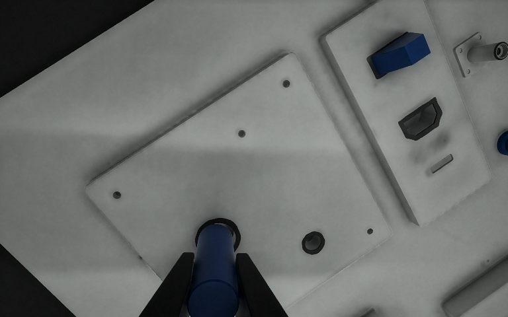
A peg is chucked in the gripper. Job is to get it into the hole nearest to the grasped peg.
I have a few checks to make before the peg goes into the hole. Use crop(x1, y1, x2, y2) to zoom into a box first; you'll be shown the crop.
crop(150, 177, 290, 317)
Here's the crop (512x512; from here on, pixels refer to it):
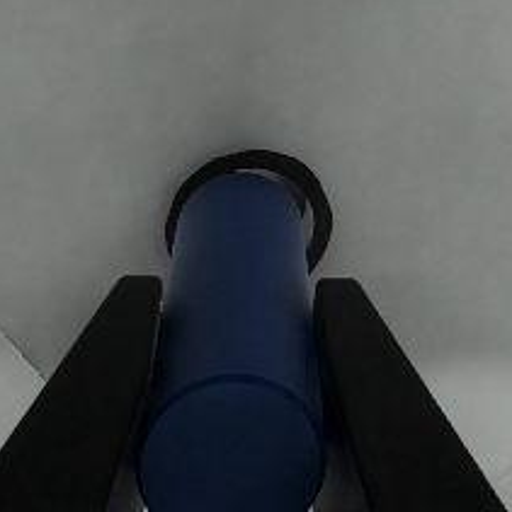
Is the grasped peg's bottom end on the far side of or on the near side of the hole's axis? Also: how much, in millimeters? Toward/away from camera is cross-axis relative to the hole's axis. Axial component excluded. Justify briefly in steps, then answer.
Leading end at [240, 230], hole at [249, 228]
Gap along the axis ≈ 4.0 mm
Pushed straight in, it lands at [238, 216]
Its miss has a component of 14.0 px to the near side
Scale that way ≈ 6.94 px/mm
Offset = 14.0 / 6.94 = 2.0 mm
Final answer: Near side, 2.0 mm
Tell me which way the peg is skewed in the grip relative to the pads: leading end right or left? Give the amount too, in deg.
Right, 1 deg
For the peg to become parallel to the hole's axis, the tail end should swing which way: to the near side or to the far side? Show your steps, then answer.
Leading end at [240, 230]
30 mm back along its center line: [236, 348]
If it were straight, that would be at [259, 367]
The difference has a component of 21.5 px to the near side
At about 8.72 px/mm, that's 21.5 / 8.72 = 2.5 mm
Its tail end leans asin(2.5 / 30) = 5° that way, so its leading end points to the far side
Final answer: Far side
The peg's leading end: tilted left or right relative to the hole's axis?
Right
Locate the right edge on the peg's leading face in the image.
[302, 220]
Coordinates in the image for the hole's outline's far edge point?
[258, 287]
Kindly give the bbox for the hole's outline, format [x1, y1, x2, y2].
[183, 169, 313, 288]
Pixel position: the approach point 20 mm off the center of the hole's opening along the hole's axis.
[262, 309]
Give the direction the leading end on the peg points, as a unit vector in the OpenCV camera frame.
[-0.11, -0.13, 0.98]
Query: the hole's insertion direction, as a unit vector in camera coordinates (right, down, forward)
[-0.19, -0.21, 0.96]
